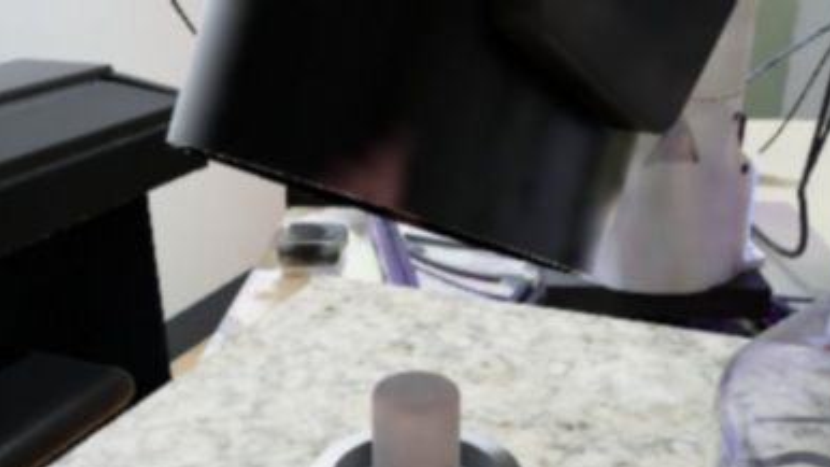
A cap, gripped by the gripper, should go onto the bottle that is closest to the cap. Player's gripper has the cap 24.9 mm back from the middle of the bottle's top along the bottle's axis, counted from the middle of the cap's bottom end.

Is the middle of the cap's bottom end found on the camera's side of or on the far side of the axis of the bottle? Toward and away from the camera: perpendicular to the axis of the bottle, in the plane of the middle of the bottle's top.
Camera's side
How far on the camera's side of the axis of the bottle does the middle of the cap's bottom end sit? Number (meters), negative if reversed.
+0.0034
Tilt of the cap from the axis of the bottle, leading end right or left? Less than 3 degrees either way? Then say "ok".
Left
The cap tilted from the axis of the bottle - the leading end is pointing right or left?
Left
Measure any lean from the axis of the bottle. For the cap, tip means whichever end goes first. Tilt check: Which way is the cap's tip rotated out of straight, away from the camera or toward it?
The tip is rotated 19° toward the camera.
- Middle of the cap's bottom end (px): (380, 213)
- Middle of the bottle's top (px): (415, 386)
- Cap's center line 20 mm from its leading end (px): (433, 45)
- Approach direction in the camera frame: [0.02, 0.89, 0.46]
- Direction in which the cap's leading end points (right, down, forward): [-0.31, 0.94, 0.15]
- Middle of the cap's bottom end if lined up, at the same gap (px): (415, 204)
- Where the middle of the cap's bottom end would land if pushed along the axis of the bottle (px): (384, 399)
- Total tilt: 26 degrees
